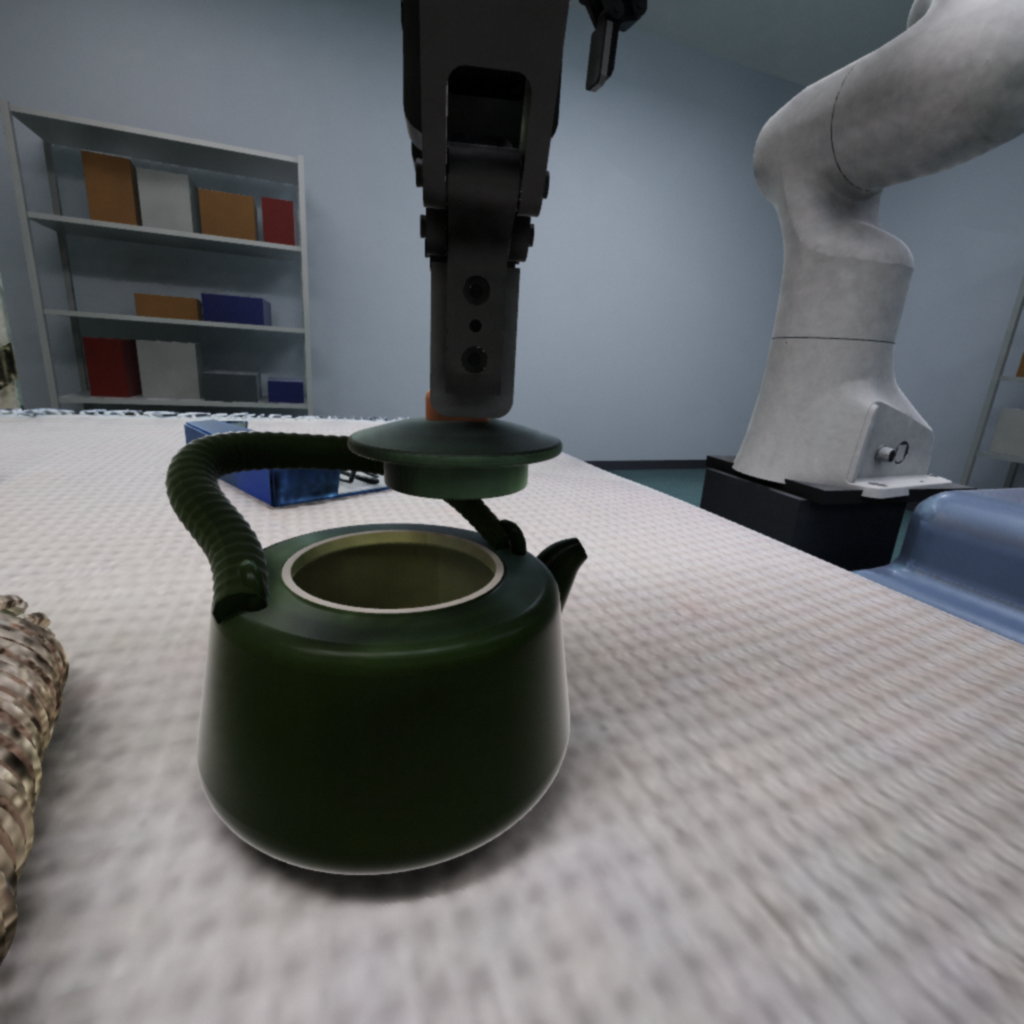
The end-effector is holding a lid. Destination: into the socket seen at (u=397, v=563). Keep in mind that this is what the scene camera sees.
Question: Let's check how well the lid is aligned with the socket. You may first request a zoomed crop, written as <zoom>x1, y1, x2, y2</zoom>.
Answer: <zoom>190, 240, 740, 790</zoom>
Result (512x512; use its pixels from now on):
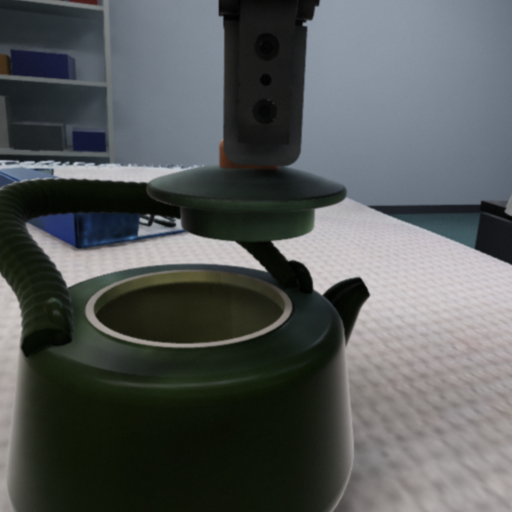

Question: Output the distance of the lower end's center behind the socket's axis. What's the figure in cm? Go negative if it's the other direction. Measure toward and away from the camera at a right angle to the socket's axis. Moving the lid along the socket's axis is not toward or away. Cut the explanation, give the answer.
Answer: +2.10

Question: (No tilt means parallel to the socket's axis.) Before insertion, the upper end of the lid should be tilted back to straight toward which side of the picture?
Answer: Right

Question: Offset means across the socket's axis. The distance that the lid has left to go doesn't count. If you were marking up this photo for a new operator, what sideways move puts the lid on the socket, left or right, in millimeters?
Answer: Left, 15.9 mm
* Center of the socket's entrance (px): (193, 300)
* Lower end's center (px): (248, 224)
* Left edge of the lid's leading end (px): (181, 224)
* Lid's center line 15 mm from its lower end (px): (248, 177)
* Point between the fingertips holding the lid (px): (261, 135)
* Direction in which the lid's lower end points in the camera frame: [-0.04, 0.96, 0.28]
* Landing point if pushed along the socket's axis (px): (246, 277)
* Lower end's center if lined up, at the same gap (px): (193, 240)
